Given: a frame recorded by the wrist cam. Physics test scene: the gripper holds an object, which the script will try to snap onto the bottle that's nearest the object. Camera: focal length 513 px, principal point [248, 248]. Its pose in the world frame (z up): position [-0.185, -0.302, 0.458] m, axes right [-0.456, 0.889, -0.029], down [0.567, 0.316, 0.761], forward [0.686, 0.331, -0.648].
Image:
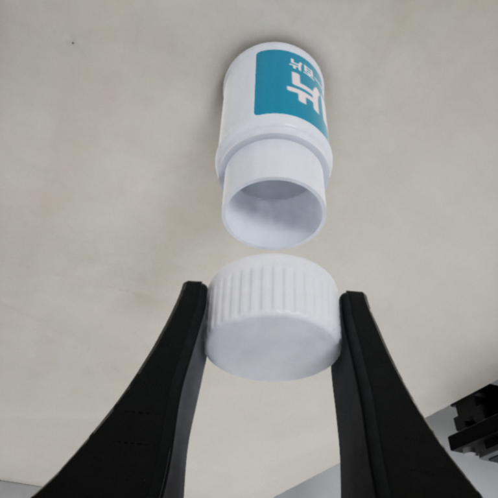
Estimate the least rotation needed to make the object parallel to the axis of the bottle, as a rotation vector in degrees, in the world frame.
[0, 0, 0]
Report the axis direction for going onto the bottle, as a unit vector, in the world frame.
[0.00, 0.00, -1.00]
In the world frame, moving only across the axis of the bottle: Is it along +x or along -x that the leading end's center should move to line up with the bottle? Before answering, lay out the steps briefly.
Move right ≈ 0.5 mm, along [-0.49, 0.87, 0.00]
Move farther from the camera ≈ -7.7 mm, along [0.87, 0.49, 0.00]
x: 0.5 × -0.49 + -7.7 × 0.87 = -6.9 mm
Final answer: -x
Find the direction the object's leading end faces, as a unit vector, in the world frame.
[0.01, 0.01, -1.00]
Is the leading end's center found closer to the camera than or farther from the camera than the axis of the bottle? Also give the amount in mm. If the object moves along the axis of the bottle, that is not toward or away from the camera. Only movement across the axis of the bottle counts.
7.7 mm farther
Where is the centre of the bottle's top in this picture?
[273, 216]
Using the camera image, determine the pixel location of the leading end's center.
[272, 294]
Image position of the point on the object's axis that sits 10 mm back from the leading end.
[272, 325]
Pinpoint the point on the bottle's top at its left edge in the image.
[221, 216]
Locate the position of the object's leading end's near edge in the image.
[272, 252]
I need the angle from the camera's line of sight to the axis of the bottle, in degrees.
46
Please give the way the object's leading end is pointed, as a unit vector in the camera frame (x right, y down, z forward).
[0.03, -0.76, 0.65]
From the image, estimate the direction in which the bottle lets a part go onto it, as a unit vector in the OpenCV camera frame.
[0.03, -0.76, 0.65]
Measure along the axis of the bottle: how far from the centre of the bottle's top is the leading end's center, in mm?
22.5 mm
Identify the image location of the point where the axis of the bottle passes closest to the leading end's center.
[274, 277]
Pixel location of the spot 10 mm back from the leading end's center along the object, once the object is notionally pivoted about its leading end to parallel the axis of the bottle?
[272, 325]
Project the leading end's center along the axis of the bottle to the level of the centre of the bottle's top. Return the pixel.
[272, 233]
